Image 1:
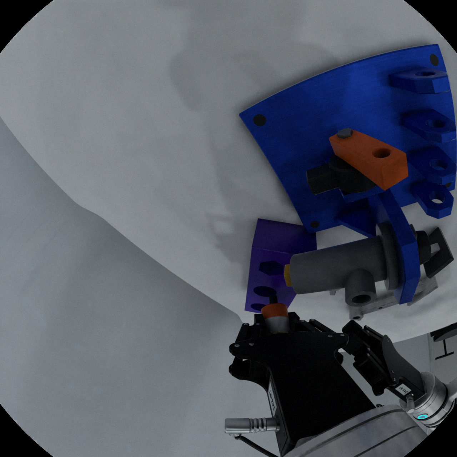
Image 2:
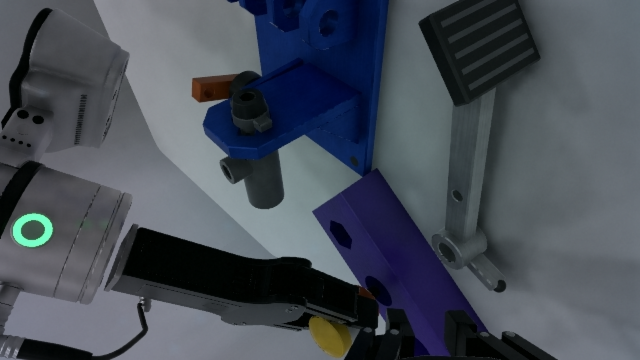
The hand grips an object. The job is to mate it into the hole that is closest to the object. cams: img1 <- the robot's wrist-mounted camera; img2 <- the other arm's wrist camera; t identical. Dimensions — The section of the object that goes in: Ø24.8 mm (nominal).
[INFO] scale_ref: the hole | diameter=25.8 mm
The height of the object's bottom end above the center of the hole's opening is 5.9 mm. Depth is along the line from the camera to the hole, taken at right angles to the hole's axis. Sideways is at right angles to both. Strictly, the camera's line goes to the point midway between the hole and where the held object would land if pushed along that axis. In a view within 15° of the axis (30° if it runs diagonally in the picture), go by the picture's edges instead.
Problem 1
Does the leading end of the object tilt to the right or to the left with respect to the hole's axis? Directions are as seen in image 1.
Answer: left
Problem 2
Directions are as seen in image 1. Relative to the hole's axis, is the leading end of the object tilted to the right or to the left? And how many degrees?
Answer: 13° left
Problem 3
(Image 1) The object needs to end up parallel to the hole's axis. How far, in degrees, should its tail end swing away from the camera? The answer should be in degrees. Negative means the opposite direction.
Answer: 0
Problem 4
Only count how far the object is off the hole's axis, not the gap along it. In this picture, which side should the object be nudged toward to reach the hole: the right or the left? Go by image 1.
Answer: It should be nudged toward the left.
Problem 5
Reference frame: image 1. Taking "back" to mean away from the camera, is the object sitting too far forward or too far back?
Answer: too far forward
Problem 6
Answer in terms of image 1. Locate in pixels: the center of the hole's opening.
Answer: (265, 291)
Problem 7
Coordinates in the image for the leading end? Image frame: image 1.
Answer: (272, 296)
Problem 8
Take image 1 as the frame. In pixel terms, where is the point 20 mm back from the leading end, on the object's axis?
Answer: (274, 313)
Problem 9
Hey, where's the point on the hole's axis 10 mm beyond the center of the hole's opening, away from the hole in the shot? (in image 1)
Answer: (263, 299)
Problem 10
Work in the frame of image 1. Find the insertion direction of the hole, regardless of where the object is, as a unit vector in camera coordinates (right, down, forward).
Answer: [0.25, -0.70, 0.67]
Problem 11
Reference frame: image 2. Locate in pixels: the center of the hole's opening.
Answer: (378, 291)
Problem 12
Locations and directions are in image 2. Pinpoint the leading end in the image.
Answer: (375, 290)
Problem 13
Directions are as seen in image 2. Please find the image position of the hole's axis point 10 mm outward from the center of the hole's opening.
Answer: (368, 299)
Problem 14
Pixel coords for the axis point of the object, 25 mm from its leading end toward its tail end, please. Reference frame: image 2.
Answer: (352, 311)
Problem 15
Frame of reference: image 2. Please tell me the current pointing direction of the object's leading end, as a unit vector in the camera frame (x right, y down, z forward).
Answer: [0.67, -0.38, 0.64]
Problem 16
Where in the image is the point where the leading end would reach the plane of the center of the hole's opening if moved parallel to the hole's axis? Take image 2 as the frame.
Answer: (381, 285)
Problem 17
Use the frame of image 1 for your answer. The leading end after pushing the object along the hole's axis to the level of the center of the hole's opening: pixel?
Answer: (273, 291)
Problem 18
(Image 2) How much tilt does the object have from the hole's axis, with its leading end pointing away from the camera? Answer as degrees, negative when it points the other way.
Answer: +13
